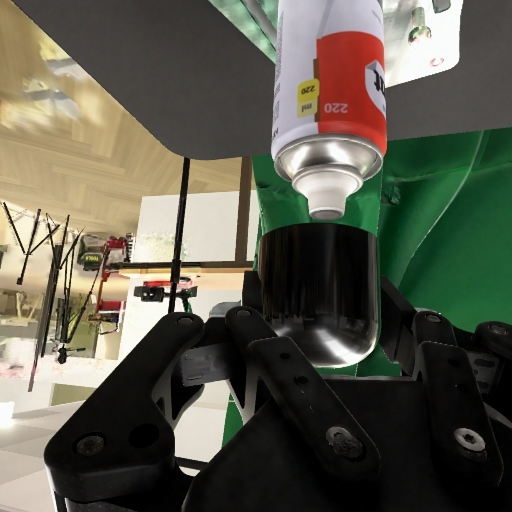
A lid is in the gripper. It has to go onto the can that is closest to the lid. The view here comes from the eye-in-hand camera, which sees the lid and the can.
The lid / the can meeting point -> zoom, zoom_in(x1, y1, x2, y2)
zoom_in(180, 180, 420, 420)
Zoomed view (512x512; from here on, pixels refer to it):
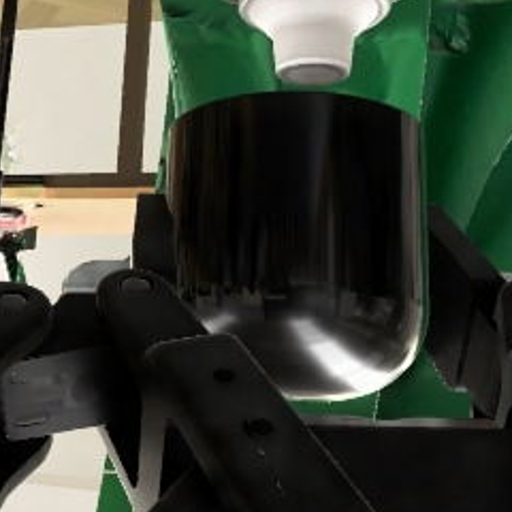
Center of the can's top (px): (312, 75)
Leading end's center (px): (293, 140)
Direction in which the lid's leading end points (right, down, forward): [0.06, -0.95, 0.31]
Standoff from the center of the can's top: 13.2 mm
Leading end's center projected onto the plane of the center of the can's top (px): (294, 81)
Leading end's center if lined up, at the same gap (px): (312, 135)
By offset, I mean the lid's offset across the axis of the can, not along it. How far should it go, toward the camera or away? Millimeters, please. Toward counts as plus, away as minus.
+3.5 mm
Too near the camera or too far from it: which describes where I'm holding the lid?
Too far from it.
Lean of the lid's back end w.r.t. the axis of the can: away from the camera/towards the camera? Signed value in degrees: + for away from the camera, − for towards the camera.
-5
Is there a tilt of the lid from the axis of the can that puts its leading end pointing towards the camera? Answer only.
No
